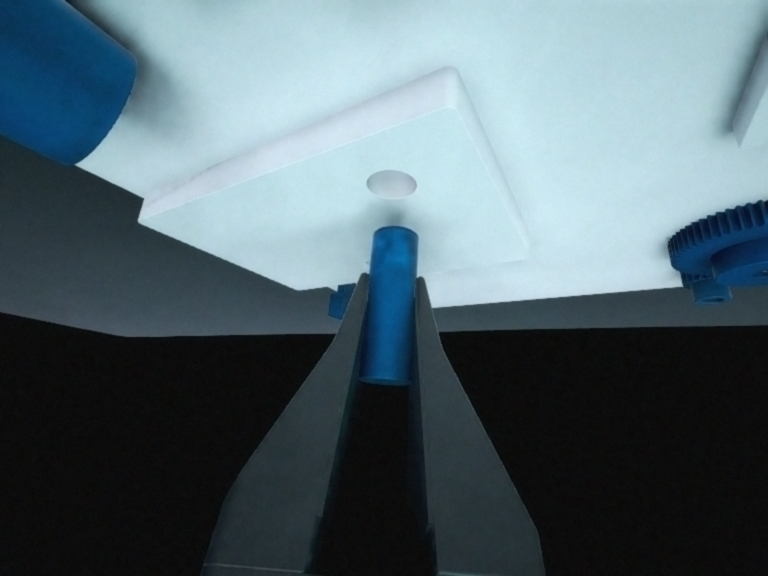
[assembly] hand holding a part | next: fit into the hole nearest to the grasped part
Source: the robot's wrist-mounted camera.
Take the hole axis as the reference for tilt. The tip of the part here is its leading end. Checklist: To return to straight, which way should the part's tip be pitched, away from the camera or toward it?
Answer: The tip should be pitched 2.7° toward the camera.
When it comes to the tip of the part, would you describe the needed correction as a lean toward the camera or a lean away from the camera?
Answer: Toward
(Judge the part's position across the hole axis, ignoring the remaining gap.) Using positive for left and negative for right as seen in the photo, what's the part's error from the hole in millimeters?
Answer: -2.6 mm
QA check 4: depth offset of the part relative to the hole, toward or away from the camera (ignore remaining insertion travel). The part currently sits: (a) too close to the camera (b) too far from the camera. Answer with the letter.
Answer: b
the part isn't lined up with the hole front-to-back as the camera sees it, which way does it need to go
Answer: forward, toward the camera
